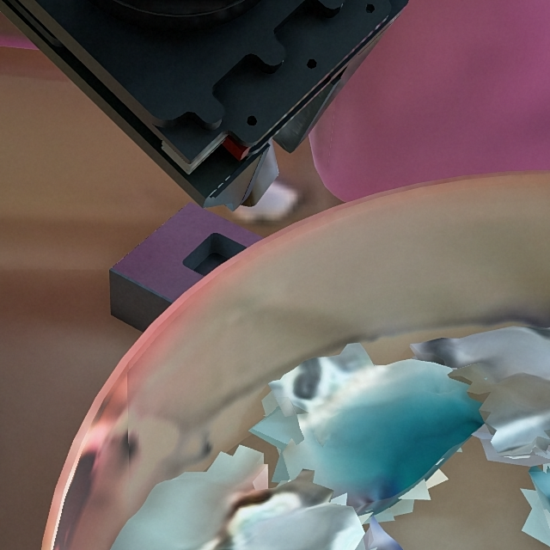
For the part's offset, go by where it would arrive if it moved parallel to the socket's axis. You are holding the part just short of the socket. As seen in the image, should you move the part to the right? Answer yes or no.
No
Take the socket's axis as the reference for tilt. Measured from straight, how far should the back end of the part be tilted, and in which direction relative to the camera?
4°, toward the camera
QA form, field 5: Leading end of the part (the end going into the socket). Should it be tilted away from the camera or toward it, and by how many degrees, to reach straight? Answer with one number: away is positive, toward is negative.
4°
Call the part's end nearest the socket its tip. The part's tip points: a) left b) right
b
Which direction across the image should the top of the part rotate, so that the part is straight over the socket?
Right
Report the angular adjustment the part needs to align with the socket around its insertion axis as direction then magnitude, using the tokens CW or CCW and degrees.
CW 3
